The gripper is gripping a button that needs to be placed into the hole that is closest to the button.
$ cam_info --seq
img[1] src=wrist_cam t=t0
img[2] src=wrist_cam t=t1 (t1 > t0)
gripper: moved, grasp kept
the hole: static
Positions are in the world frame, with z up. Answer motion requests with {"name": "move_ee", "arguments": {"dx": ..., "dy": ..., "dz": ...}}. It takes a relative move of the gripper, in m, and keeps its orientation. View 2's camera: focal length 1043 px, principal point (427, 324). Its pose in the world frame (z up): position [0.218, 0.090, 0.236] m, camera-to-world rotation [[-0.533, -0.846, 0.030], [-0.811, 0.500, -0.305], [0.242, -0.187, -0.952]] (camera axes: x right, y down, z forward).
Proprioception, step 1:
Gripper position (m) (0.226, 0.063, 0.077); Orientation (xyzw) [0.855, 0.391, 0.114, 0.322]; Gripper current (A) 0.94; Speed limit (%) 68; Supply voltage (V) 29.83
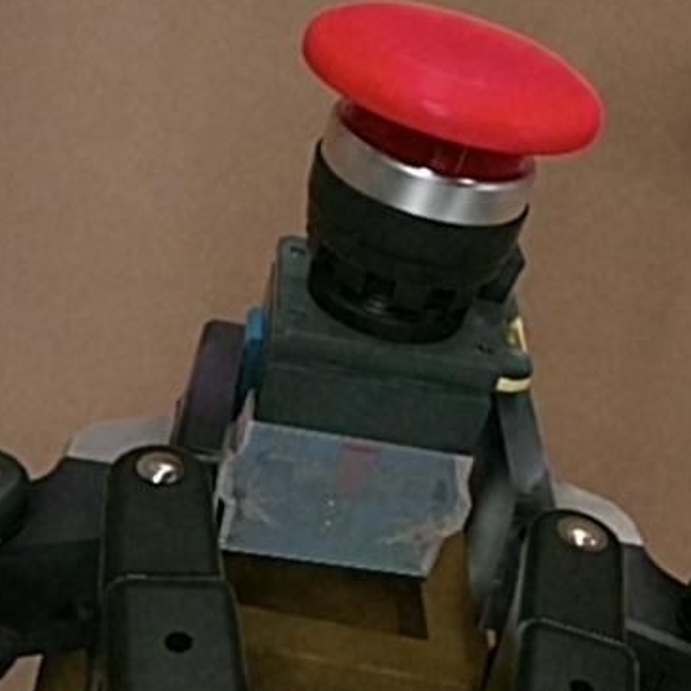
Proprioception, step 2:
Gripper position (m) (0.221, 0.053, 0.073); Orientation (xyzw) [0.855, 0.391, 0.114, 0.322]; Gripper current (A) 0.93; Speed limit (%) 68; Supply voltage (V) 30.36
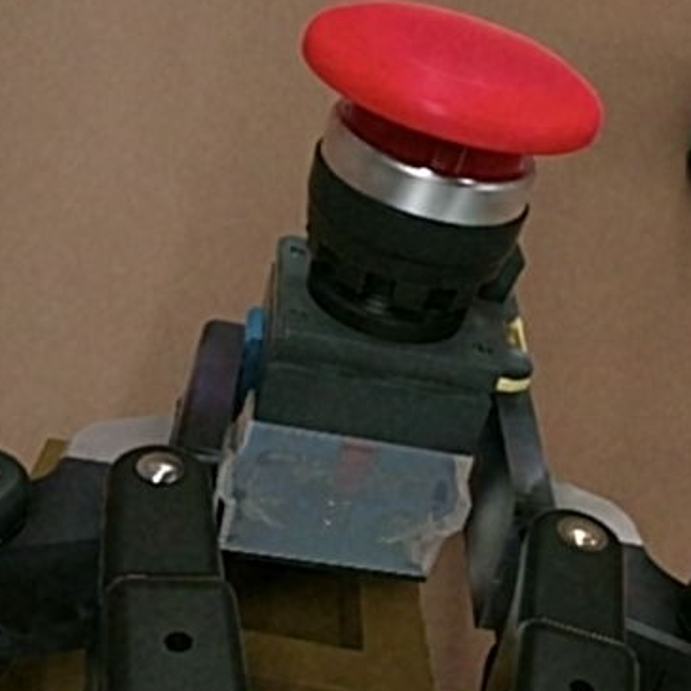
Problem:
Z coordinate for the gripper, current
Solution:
0.073 m
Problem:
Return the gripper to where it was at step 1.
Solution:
{"name": "move_ee", "arguments": {"dx": 0.005, "dy": 0.010, "dz": 0.004}}
